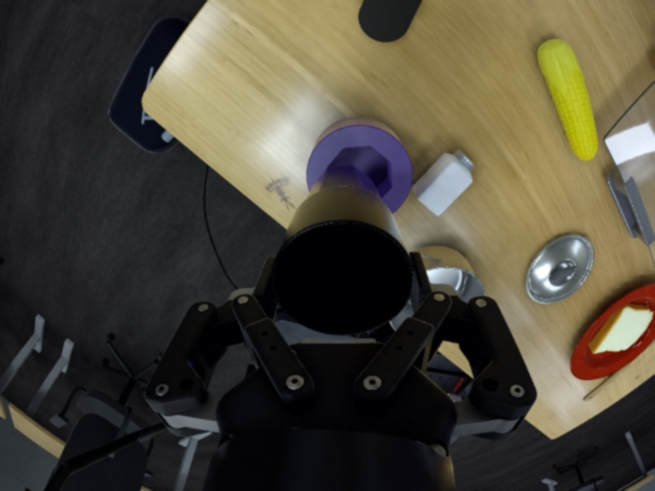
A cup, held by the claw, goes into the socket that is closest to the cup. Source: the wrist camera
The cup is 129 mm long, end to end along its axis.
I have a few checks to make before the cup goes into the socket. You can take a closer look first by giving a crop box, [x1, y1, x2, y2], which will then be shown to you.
[240, 120, 460, 340]
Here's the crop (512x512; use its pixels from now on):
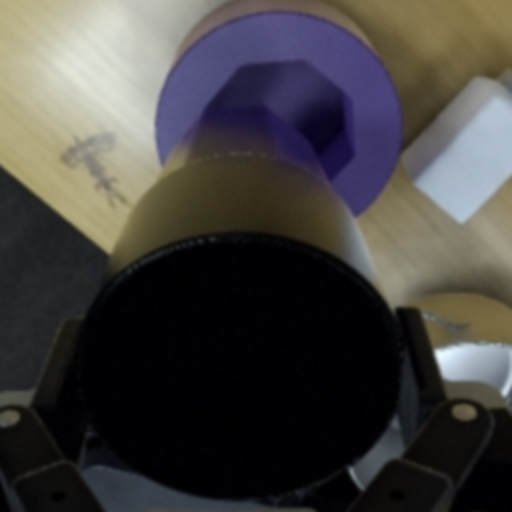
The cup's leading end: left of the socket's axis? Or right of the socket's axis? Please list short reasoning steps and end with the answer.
Leading end at [241, 170], socket at [279, 133]
Gap along the axis ≈ 31.8 mm
Pushed straight in, it lands at [242, 141]
Its miss has a component of 37.3 px left
Scale that way ≈ 2.48 px/mm
Offset = 37.3 / 2.48 = 15.0 mm
Answer: left
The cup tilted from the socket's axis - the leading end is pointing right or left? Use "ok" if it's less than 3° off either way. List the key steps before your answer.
Leading end at [241, 170]
50 mm back along its center line: [241, 230]
If it were straight, that would be at [239, 231]
The difference has a component of 1.8 px right
At about 3.22 px/mm, that's 1.8 / 3.22 = 0.6 mm
Its rear end leans asin(0.6 / 50) = 1° that way, so its leading end points left
Answer: ok
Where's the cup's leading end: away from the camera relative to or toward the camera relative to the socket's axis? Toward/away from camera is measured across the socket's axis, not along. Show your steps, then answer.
Leading end at [241, 170], socket at [279, 133]
Gap along the axis ≈ 31.8 mm
Pushed straight in, it lands at [242, 141]
Its miss has a component of 6.6 px away from the camera
Scale that way ≈ 2.32 px/mm
Offset = 6.6 / 2.32 = 2.8 mm
Answer: away
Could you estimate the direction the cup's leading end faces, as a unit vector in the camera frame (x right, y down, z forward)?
[0.04, -0.51, 0.86]
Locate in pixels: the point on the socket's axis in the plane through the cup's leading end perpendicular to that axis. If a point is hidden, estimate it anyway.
[282, 162]
